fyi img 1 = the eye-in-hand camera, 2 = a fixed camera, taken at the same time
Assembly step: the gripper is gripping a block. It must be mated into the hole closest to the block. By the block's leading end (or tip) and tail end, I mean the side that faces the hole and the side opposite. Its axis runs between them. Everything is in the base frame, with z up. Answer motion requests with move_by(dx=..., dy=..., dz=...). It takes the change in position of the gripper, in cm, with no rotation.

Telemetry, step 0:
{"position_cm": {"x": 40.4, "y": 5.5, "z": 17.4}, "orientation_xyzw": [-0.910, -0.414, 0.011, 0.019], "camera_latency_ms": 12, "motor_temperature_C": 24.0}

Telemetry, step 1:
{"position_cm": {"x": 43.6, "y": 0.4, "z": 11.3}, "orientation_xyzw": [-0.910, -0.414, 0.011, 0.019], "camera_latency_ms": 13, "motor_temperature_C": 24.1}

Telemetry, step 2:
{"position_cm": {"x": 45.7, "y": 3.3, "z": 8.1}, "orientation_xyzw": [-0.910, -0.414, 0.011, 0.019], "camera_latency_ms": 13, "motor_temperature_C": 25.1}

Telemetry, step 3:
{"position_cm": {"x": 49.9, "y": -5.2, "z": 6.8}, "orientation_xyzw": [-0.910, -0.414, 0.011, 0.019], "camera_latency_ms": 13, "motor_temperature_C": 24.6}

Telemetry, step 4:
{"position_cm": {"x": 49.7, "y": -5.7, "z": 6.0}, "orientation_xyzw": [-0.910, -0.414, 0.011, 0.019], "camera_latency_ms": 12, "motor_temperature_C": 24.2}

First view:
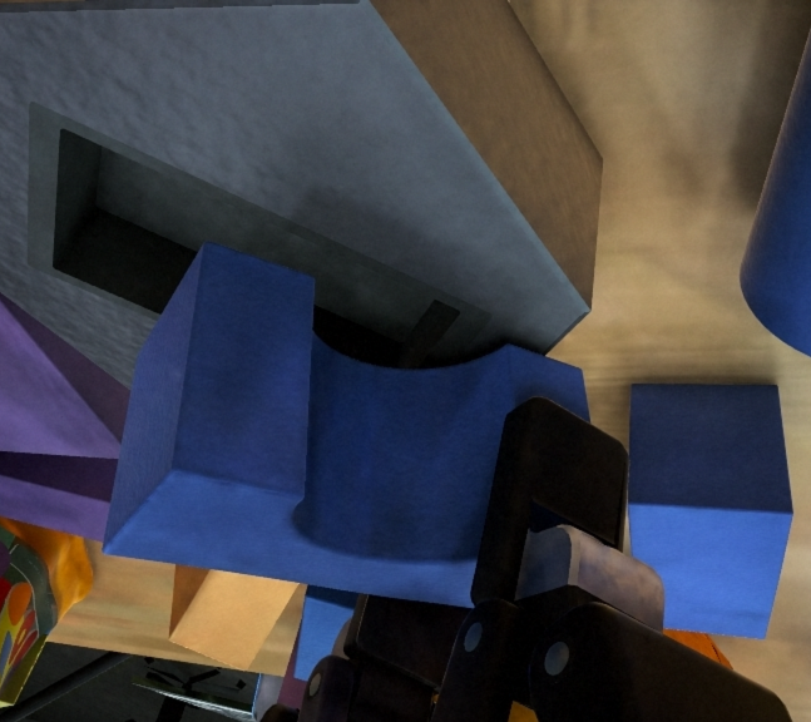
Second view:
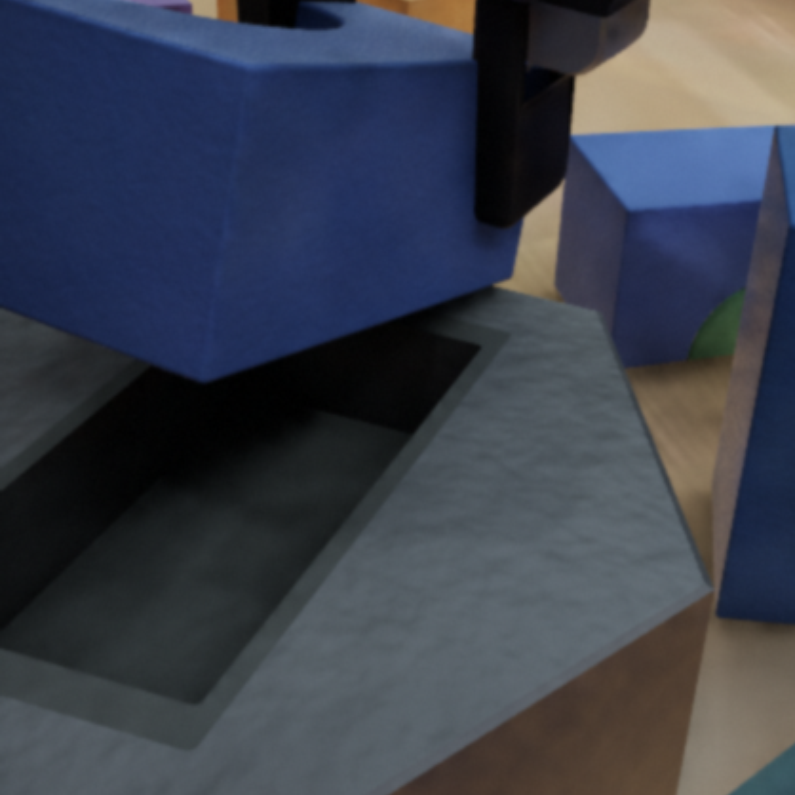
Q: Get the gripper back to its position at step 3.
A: move_by(dx=0.2, dy=0.5, dz=0.8)
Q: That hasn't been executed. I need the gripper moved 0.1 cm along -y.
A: move_by(dx=0.0, dy=-0.1, dz=0.0)
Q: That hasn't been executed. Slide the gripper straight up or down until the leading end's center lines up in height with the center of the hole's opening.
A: move_by(dx=0.0, dy=0.0, dz=-1.0)
